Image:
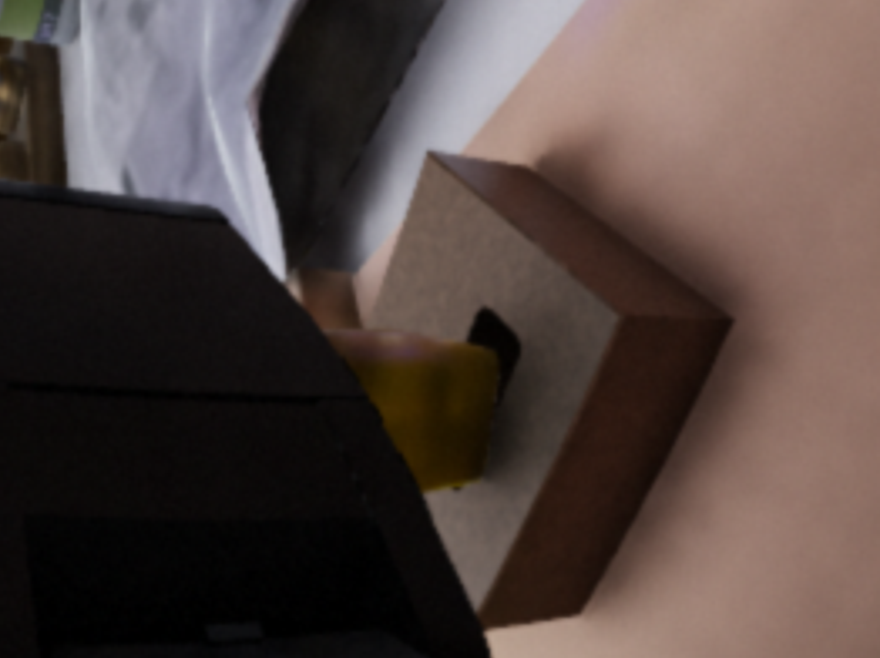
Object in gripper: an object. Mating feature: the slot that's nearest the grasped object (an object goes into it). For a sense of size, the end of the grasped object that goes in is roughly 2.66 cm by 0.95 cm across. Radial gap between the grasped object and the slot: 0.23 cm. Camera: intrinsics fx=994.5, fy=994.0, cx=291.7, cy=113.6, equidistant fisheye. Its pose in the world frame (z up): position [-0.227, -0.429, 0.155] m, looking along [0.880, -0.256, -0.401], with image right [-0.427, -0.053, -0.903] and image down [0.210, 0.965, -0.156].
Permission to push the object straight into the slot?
No. Tilt the object's rear end 3° closer to the camera, pivoting on its leading end. Roll it 22° clockwise, as seen from its rear end. Move the object 0.002 m up in the image and 0.005 m farther from the camera. Then slide it straight in.
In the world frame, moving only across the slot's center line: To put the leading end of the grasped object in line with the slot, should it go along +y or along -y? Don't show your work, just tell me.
-y
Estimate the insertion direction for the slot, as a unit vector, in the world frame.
[0.00, 0.00, -1.00]
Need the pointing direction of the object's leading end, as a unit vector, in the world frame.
[-0.06, -0.01, -1.00]
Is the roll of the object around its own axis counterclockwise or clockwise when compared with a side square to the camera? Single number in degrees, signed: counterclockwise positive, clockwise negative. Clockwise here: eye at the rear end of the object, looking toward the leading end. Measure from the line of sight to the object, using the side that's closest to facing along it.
-13
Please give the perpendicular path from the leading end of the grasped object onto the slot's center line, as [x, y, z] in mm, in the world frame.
[4.7, -2.2, 0.0]
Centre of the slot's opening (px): [470, 400]
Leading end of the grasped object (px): [482, 414]
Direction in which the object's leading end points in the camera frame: [0.93, 0.13, 0.35]
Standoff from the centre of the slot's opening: 0.001 m
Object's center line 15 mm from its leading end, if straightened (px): [404, 414]
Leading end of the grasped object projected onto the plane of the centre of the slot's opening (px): [486, 414]
